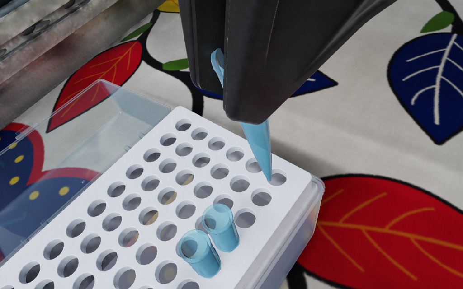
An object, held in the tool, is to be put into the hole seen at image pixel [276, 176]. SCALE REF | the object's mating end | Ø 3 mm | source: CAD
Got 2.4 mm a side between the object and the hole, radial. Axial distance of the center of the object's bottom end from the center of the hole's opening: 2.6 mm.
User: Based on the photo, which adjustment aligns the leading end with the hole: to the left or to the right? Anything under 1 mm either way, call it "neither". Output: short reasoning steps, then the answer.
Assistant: Leading end at (269, 179), hole at (276, 176)
Gap along the axis ≈ 2.6 mm
Pushed straight in, it lands at (270, 182)
Its miss has a component of 7.2 px to the left
Scale that way ≈ 2.56 px/mm
Offset = 7.2 / 2.56 = 2.8 mm
=> Right

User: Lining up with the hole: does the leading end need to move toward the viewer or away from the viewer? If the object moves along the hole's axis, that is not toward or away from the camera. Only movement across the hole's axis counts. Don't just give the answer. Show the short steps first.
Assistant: Leading end at (269, 179), hole at (276, 176)
Gap along the axis ≈ 2.6 mm
Pushed straight in, it lands at (270, 182)
Its miss has a component of 5.6 px toward the viewer
Scale that way ≈ 2.2 px/mm
Offset = 5.6 / 2.2 = 2.5 mm
=> Away

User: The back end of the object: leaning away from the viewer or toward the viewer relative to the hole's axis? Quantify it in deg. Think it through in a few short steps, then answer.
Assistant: If it were straight, the object would be seen about 31° from end-on
It's seen about 19° from end-on
Its back end leans 31 - 19 = 12° toward the viewer, so its leading end points away from the viewer
=> Toward, 12°

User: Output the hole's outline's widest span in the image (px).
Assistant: 20 px

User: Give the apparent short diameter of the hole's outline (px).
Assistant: 17 px

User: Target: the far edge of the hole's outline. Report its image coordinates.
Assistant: (275, 168)

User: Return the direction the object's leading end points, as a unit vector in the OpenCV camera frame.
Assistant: [0.19, 0.42, 0.89]

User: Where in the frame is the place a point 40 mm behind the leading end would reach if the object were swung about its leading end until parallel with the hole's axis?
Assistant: (261, 107)

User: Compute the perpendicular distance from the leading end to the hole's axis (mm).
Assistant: 3.8 mm
